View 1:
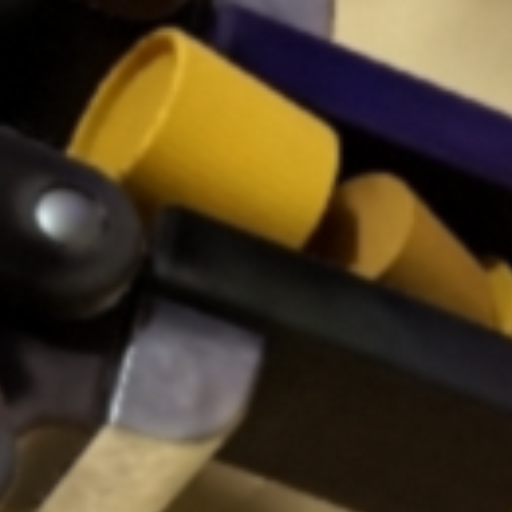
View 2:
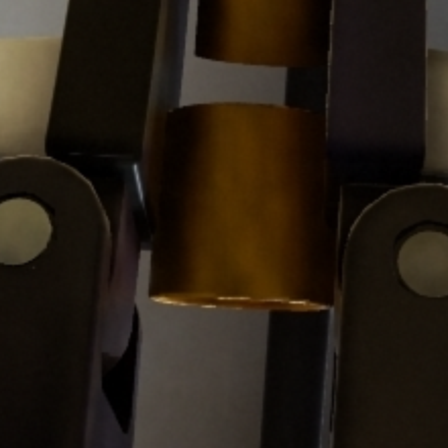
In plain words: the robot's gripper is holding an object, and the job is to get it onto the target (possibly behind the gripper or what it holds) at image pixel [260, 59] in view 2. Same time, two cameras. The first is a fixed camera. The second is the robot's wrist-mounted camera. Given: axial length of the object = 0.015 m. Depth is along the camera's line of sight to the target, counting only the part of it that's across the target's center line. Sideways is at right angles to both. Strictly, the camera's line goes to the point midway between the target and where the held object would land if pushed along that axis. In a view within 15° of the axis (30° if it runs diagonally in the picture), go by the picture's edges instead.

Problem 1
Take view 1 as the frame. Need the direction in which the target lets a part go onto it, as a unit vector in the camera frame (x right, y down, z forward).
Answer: [0.55, 0.50, 0.67]

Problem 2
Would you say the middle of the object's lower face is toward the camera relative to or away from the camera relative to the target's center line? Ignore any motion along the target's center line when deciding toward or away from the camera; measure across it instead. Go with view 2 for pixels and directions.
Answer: Toward

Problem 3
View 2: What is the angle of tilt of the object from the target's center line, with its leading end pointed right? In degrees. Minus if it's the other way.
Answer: -1

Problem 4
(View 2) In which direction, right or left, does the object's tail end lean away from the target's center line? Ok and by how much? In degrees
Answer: Right, 1°

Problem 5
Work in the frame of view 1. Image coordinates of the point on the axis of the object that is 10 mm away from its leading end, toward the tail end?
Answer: [176, 149]

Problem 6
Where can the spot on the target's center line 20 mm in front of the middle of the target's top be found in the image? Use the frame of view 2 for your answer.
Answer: [243, 285]

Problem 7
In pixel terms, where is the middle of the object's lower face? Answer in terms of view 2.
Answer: [251, 119]

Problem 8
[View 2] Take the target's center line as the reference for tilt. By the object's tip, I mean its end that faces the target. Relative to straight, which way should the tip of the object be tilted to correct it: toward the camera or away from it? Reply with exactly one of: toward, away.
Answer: toward

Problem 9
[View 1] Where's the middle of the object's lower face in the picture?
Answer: [279, 212]

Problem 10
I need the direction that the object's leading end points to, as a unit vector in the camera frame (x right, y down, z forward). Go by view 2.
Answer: [0.04, -0.96, 0.29]

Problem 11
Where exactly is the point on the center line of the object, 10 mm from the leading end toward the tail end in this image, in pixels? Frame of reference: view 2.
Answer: [245, 238]

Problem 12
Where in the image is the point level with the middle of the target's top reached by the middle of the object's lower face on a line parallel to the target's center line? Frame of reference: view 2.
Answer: [255, 62]

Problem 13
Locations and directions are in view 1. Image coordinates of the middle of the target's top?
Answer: [350, 234]

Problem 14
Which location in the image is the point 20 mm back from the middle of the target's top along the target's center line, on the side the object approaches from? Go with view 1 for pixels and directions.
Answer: [204, 84]

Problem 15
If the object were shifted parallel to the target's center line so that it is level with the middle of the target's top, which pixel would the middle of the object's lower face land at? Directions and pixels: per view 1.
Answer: [313, 246]

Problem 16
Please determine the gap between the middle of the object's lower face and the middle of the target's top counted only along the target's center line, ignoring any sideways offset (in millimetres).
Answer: 4.9 mm

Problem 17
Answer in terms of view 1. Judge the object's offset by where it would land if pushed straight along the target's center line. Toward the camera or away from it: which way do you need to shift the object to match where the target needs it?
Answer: Toward

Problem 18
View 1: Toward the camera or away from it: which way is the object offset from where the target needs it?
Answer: Away
